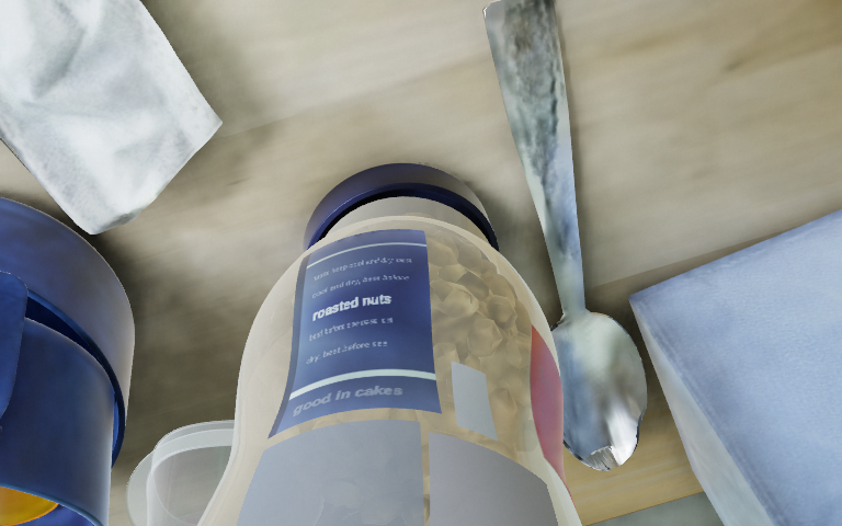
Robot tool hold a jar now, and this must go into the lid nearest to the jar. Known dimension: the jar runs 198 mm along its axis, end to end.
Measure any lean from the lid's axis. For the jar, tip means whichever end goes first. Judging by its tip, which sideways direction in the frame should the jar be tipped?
Left

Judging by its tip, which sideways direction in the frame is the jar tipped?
Right

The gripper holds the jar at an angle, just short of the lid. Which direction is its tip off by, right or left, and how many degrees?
Right, 6 degrees

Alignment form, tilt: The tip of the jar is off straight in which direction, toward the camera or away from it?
The tip is off straight by 7° away from the camera.

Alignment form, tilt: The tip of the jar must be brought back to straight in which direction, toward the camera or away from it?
The tip must be brought back 7° toward the camera.
